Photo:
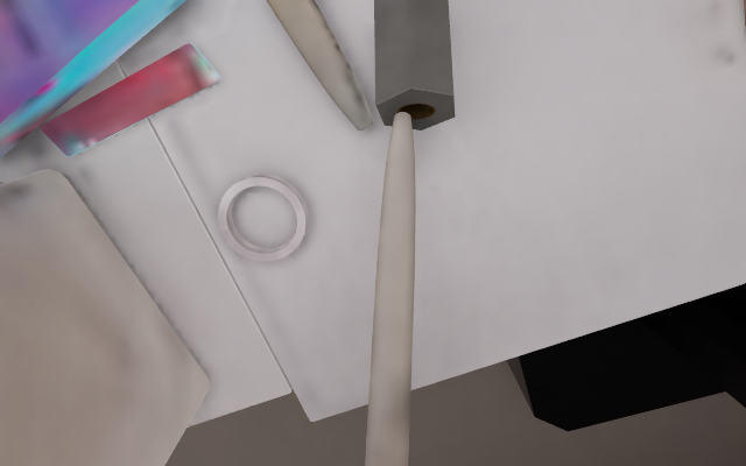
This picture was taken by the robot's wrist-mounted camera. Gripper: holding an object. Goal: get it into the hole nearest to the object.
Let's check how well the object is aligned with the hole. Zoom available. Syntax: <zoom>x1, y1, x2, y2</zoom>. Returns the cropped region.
<zoom>330, 80, 470, 220</zoom>
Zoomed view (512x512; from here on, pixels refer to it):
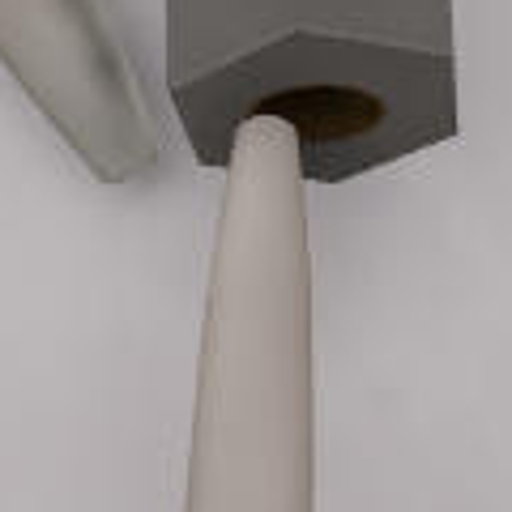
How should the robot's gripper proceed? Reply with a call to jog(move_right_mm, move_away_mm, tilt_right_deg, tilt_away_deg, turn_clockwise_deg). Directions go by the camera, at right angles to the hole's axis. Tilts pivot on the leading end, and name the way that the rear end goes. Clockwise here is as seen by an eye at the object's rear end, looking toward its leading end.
jog(6.2, 0.6, 3, 6, 0)
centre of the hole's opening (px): [317, 114]
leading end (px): [267, 123]
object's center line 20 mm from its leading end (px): [260, 266]
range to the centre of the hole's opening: 19.9 cm
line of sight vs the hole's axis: 61°
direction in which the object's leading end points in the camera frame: [0.06, -0.95, 0.32]
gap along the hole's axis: 1.2 mm
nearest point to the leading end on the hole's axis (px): [317, 123]
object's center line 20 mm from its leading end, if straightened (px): [271, 274]
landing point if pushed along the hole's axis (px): [266, 114]
